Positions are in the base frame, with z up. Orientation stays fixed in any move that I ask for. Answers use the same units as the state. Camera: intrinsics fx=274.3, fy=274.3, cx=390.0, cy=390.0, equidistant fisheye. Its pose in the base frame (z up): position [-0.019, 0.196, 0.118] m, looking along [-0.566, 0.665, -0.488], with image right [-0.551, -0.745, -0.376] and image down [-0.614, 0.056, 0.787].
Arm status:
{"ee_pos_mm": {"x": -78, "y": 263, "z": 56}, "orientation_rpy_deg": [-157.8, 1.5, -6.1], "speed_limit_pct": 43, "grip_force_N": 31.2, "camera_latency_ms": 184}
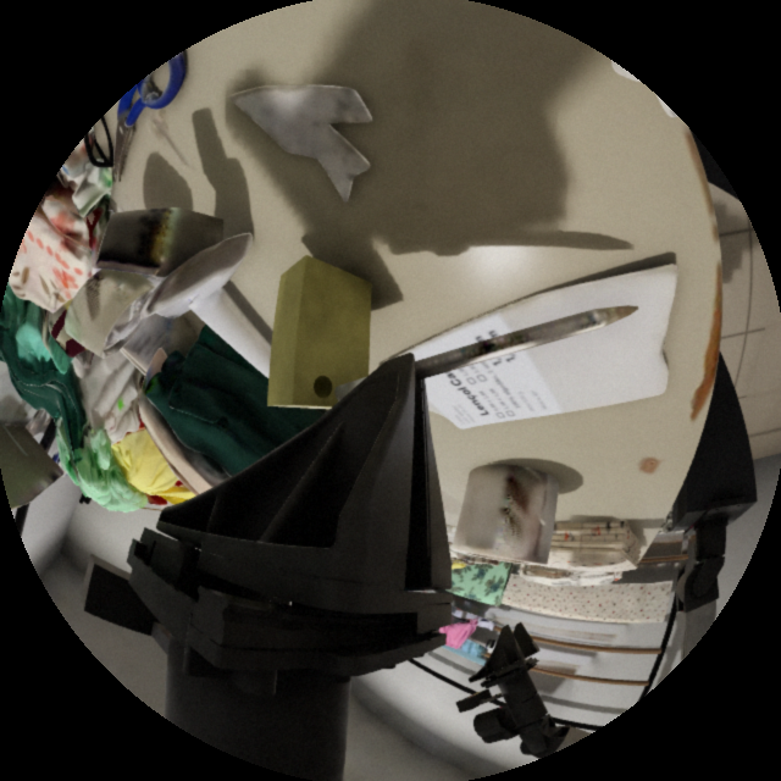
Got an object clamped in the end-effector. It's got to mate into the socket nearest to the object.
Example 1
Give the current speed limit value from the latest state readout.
43%
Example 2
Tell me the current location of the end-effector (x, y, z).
{"x": -78, "y": 263, "z": 56}
